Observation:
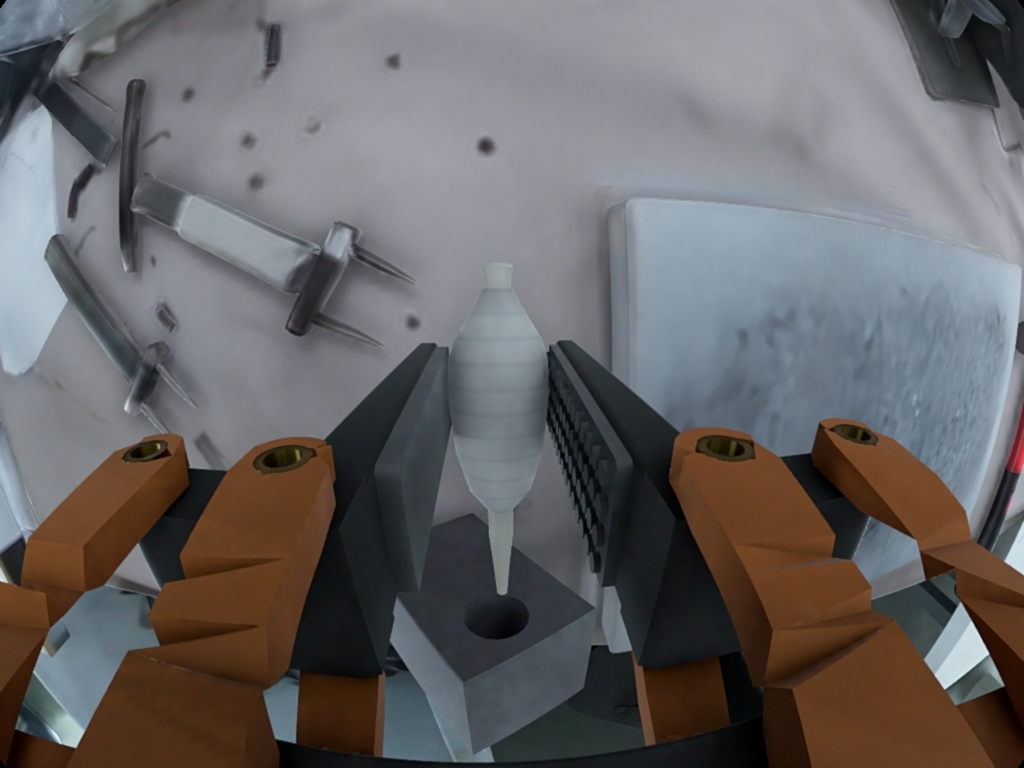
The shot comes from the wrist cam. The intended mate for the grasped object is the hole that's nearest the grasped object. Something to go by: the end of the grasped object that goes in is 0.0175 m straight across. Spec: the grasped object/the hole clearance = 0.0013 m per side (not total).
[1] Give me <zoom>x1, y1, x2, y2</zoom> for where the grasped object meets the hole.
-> <zoom>350, 300, 720, 670</zoom>
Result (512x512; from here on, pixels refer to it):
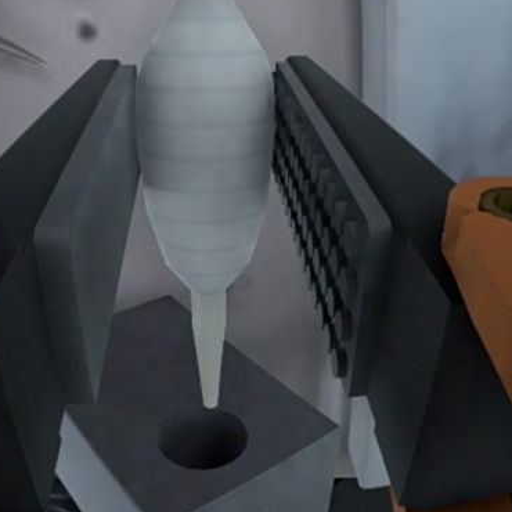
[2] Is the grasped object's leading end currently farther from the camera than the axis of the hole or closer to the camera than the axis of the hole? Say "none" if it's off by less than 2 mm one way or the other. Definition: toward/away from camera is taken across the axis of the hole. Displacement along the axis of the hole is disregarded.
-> none
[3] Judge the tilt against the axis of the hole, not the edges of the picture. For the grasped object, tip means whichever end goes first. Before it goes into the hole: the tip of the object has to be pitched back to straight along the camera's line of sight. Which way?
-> Away from the lens
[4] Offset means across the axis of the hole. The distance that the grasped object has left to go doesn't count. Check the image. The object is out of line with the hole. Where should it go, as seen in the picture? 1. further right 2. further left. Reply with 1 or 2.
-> 2
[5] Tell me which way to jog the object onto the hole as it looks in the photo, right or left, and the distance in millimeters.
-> Left, 2 millimeters
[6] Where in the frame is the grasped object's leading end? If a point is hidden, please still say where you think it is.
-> (210, 404)
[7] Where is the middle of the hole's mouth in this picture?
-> (202, 436)
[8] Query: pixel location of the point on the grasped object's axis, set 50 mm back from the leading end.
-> (206, 176)
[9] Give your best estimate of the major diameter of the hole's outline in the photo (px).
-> 91 px
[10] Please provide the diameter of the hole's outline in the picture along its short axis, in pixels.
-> 62 px
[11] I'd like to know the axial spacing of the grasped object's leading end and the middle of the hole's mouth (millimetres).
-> 10 mm
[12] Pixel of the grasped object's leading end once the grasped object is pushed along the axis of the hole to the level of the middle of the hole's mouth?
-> (211, 437)
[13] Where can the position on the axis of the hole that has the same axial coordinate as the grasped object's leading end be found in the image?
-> (201, 403)
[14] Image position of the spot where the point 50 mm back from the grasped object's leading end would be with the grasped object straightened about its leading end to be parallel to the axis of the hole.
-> (207, 186)
